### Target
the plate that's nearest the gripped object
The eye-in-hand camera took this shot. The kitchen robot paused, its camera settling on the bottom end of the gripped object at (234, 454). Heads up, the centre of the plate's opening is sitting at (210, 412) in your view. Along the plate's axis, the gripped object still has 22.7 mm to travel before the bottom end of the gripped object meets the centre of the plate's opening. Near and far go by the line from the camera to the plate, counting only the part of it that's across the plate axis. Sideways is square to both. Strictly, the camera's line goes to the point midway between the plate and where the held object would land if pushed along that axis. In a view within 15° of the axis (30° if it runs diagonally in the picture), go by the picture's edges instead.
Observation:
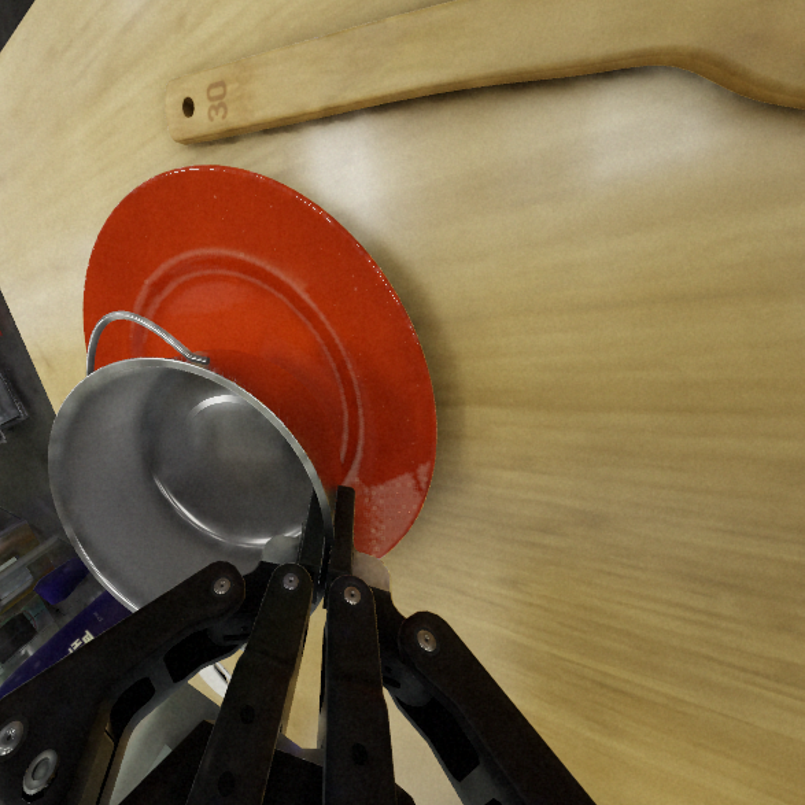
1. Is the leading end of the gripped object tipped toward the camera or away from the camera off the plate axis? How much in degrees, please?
Away, 16°
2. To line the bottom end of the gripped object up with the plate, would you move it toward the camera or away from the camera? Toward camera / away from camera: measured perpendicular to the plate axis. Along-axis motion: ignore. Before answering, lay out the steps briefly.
Leading end at (234, 454), plate at (210, 412)
Gap along the axis ≈ 22.7 mm
Pushed straight in, it lands at (258, 435)
Its miss has a component of 26.0 px toward the camera
Scale that way ≈ 1.11 px/mm
Offset = 26.0 / 1.11 = 23.4 mm
So: Away
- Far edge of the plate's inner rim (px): (138, 470)
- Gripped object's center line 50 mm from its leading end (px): (180, 509)
